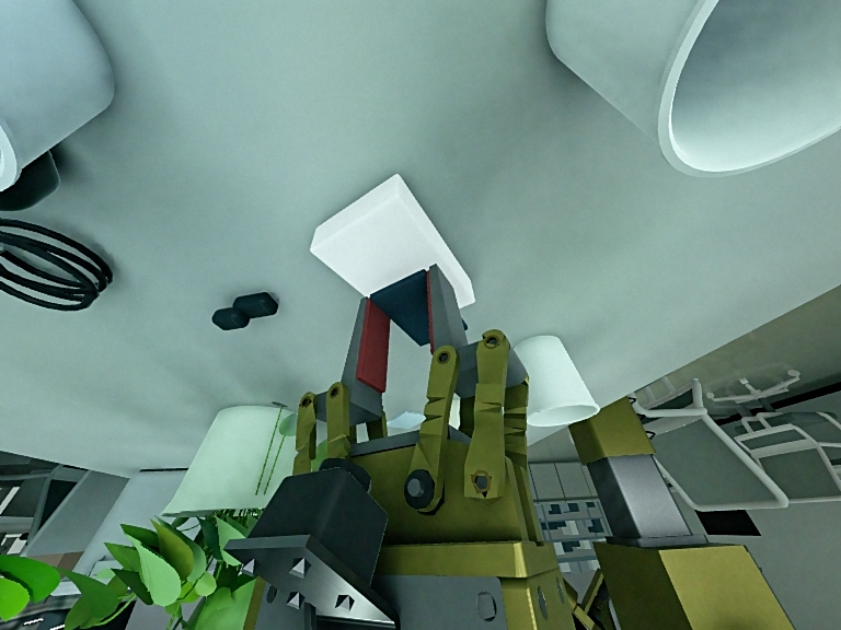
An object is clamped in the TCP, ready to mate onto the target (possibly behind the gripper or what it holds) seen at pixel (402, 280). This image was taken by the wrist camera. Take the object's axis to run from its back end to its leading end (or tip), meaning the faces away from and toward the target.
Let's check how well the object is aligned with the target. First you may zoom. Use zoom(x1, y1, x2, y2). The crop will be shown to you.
zoom(270, 50, 660, 440)
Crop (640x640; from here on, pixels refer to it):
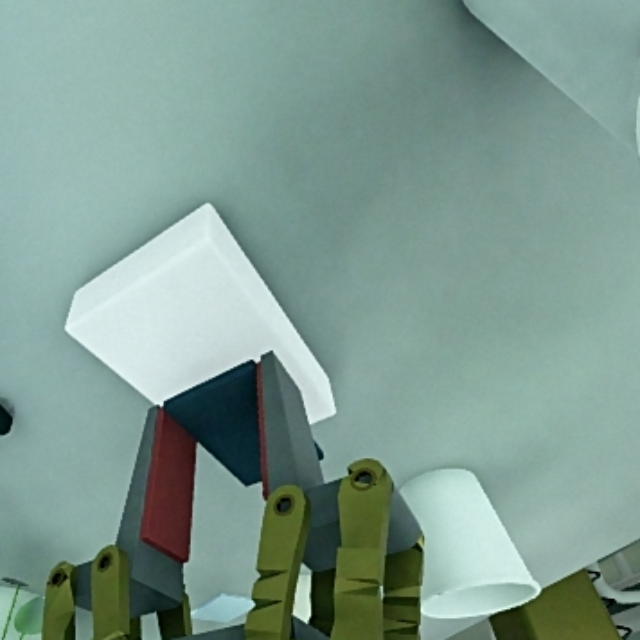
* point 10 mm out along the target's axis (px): [217, 395]
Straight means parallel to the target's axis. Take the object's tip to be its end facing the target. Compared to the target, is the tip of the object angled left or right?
Right.
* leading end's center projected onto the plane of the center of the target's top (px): [246, 391]
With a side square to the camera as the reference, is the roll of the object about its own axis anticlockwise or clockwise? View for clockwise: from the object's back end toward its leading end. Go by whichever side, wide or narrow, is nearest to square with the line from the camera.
anticlockwise
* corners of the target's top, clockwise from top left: [62, 331], [209, 237], [337, 414], [221, 461]
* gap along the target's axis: 20.2 mm
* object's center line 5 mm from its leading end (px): [248, 436]
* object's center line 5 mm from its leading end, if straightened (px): [249, 437]
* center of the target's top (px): [217, 378]
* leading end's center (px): [248, 427]
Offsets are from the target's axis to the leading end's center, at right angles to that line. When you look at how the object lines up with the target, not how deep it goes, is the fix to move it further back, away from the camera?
No
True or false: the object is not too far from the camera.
False
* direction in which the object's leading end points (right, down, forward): [-0.02, -0.76, 0.65]
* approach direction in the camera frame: [-0.05, -0.79, 0.61]
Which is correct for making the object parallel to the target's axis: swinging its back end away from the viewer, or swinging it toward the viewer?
away
